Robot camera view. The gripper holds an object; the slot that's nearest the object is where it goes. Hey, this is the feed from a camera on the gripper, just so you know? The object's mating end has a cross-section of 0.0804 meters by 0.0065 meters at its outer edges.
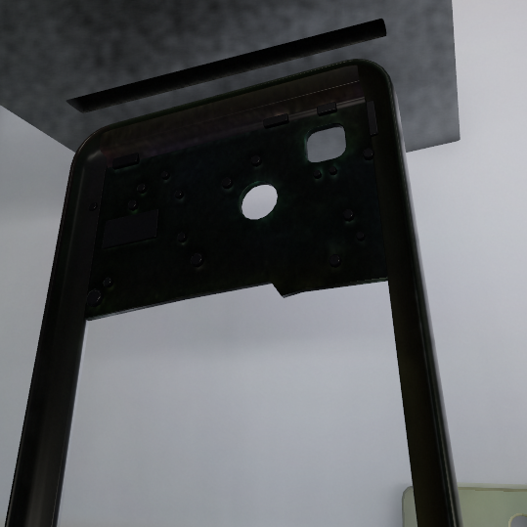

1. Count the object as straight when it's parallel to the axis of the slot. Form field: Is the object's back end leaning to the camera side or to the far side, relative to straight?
The back end leans 7° to the camera side.
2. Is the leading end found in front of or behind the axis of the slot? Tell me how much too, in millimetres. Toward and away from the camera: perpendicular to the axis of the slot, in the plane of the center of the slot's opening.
In front, 0.1 mm
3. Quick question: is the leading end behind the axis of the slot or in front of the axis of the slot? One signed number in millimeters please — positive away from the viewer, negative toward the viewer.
-0.1
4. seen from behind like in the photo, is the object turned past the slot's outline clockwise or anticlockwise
anticlockwise
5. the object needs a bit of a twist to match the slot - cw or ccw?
cw
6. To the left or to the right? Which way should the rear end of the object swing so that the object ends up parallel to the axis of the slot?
Right
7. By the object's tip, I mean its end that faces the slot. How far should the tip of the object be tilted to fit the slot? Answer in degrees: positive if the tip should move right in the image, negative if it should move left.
-5°
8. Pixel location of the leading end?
(226, 100)
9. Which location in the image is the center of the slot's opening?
(223, 68)
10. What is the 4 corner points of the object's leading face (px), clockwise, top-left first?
(91, 127), (364, 52), (372, 70), (107, 141)
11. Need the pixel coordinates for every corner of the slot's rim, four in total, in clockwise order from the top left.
(64, 100), (383, 17), (387, 35), (82, 113)
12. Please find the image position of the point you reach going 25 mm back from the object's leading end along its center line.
(224, 191)
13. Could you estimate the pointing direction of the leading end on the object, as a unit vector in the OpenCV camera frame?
[-0.07, -0.85, 0.52]
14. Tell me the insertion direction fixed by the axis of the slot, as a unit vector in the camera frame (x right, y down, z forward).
[-0.15, -0.91, 0.39]
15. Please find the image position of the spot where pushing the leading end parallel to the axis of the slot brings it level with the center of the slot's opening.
(223, 68)
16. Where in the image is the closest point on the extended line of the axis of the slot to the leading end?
(226, 100)
